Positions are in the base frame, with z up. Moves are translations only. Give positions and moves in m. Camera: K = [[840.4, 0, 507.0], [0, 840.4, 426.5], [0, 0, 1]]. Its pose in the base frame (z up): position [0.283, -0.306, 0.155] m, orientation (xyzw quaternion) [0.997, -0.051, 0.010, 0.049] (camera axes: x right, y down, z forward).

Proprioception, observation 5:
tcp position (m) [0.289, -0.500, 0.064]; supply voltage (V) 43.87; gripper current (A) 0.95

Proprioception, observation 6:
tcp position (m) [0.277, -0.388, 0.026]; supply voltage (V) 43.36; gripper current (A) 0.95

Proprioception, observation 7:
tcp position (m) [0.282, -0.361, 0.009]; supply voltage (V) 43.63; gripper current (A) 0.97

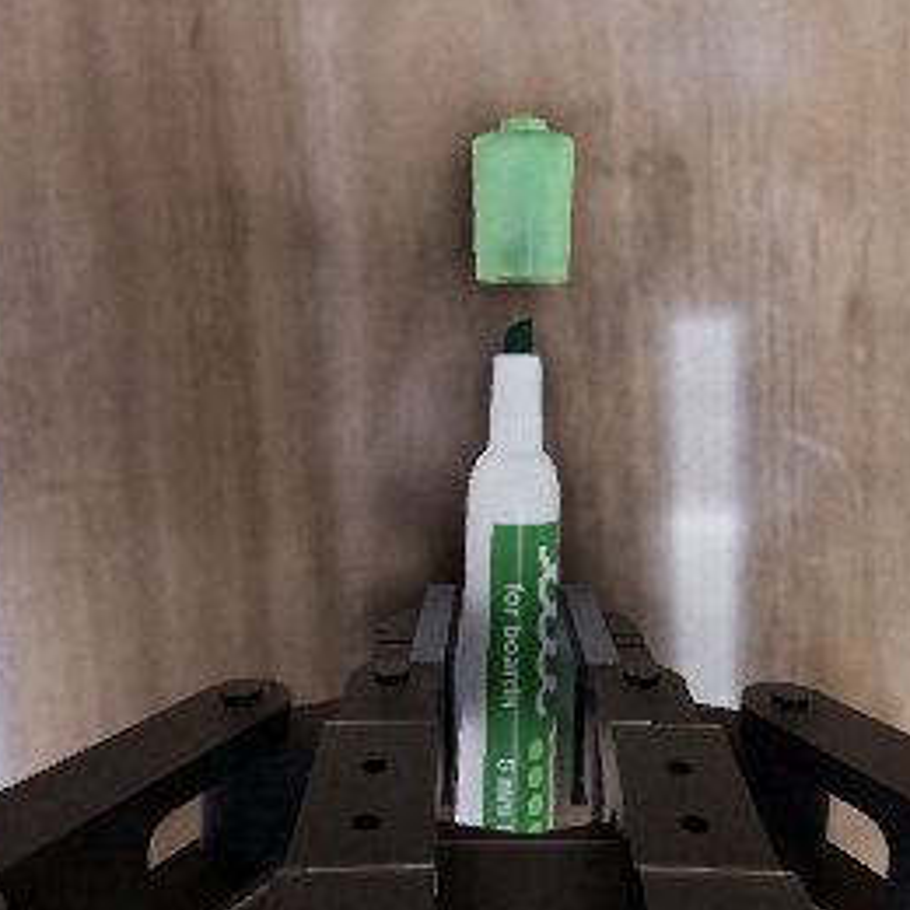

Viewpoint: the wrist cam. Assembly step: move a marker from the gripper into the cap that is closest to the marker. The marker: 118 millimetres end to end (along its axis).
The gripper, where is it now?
[0.282, -0.361, 0.009]
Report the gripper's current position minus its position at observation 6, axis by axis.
[0.005, 0.027, -0.017]
